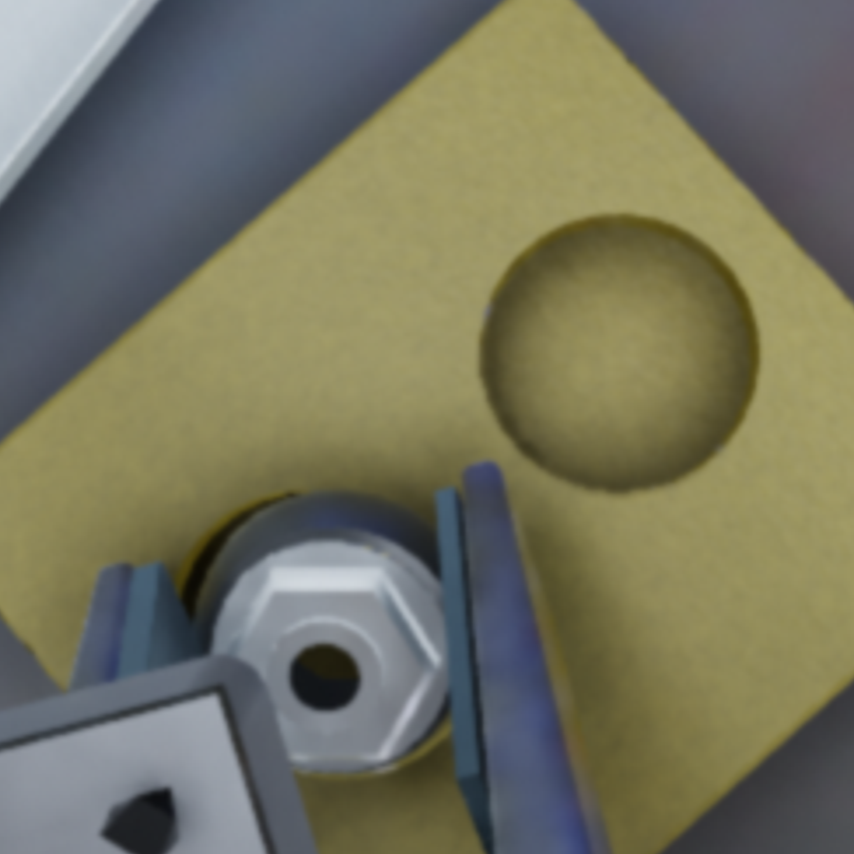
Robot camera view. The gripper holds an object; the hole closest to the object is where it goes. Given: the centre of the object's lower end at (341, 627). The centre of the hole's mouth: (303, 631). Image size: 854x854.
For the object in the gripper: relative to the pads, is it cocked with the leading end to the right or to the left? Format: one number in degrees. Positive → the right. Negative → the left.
0

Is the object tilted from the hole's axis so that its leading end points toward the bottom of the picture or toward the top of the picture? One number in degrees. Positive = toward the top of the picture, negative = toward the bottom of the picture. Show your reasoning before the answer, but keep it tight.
Leading end at (341, 627)
10 mm back along its center line: (330, 660)
If it were straight, that would be at (333, 632)
The difference has a component of 27.7 px toward the bottom of the picture
At about 10.21 px/mm, that's 27.7 / 10.21 = 2.7 mm
Its rear end leans asin(2.7 / 10) = 16° that way, so its leading end points toward the top of the picture
Answer: +16
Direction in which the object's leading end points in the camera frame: [0.08, -0.18, 0.98]

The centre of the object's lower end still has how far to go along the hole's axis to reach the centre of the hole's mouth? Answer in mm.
Unclear from nearly end-on: about 0 to 23 mm. A look from the side would help.
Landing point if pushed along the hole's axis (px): (348, 622)
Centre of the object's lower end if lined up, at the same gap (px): (293, 636)
